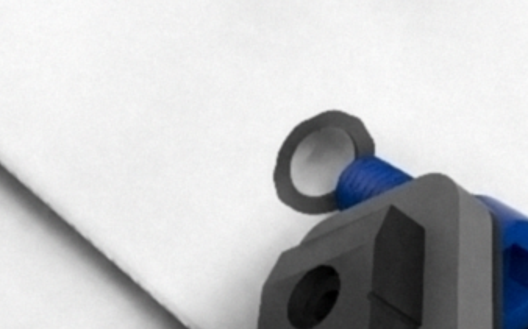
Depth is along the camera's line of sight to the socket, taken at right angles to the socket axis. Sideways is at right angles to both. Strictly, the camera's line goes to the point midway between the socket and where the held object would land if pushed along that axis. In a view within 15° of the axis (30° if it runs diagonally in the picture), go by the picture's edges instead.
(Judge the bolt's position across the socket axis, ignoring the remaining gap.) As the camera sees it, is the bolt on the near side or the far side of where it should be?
the far side
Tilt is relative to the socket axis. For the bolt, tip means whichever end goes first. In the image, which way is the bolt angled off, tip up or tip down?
Tip down
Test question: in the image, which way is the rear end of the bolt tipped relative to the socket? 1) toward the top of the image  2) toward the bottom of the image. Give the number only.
1
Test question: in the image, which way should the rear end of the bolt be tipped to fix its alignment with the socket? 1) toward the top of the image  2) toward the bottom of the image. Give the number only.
2
